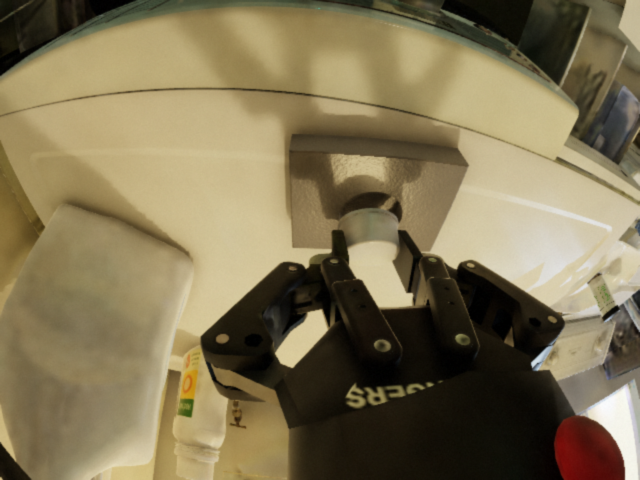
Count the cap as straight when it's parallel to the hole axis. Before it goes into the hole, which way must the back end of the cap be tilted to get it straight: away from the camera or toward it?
The back end must be tilted 13° toward the camera.

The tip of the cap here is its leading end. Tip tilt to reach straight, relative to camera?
13° away from the camera.

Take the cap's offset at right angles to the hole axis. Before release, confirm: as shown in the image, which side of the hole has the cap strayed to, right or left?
Left

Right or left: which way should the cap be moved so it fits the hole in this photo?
right

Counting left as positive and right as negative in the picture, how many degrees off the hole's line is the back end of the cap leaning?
3°
